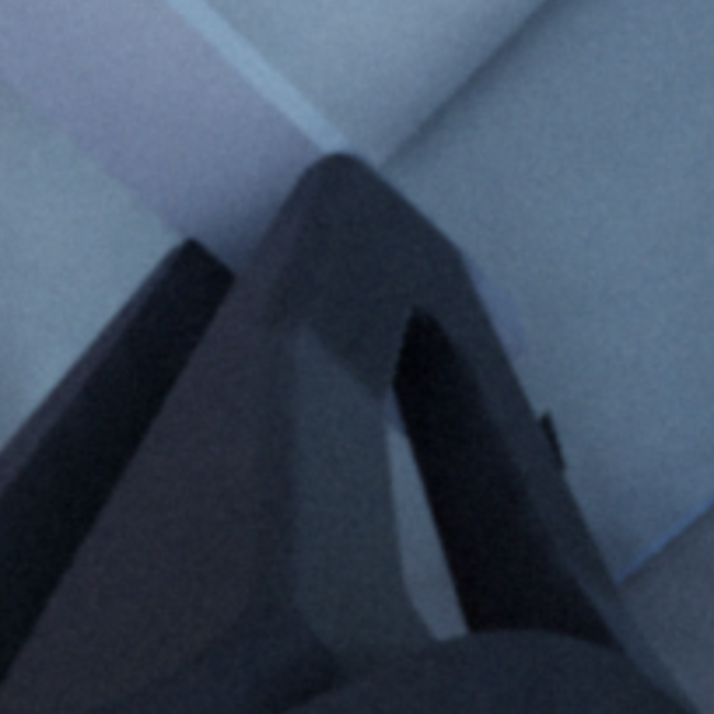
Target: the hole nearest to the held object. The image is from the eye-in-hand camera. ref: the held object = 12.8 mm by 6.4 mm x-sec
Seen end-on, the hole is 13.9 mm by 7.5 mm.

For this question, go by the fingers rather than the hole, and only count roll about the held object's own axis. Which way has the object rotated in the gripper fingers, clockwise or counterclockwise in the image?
Counterclockwise

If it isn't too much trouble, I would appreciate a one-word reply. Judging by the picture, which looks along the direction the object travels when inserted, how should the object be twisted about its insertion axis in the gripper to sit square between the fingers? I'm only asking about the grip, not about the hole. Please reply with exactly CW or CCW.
CW

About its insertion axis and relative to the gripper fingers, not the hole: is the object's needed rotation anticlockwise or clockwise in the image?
clockwise

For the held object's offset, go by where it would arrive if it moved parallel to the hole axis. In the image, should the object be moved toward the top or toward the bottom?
Bottom

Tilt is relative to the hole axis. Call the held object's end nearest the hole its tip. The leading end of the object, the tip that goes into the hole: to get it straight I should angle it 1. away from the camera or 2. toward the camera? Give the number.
2

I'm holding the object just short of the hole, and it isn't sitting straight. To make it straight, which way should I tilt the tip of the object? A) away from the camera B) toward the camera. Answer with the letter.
B

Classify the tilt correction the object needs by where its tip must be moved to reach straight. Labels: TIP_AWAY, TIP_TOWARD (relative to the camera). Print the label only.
TIP_TOWARD

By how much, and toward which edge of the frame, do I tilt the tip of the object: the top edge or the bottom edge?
8° toward the top edge

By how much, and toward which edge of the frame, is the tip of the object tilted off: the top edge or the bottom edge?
8° toward the bottom edge

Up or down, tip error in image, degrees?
Down 8°
